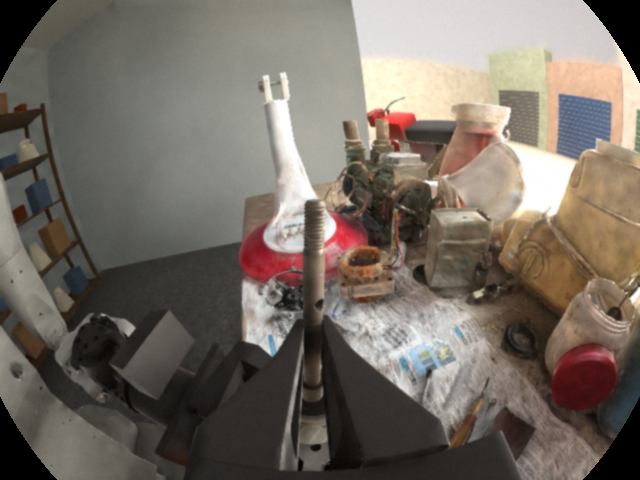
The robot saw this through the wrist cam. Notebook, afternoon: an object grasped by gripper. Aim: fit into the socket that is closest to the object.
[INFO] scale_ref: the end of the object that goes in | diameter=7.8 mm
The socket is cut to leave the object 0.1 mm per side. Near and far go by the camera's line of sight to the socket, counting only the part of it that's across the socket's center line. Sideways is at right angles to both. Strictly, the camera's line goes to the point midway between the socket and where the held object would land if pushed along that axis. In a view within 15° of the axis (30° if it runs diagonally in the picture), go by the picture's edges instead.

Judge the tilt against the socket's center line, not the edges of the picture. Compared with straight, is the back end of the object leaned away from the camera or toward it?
Away from the camera

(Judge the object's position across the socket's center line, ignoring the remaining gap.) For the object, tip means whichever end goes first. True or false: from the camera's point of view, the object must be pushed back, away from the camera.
False

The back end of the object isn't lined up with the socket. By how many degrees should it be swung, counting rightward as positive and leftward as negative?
-13°

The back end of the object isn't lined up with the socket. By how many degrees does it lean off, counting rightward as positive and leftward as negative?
+13°
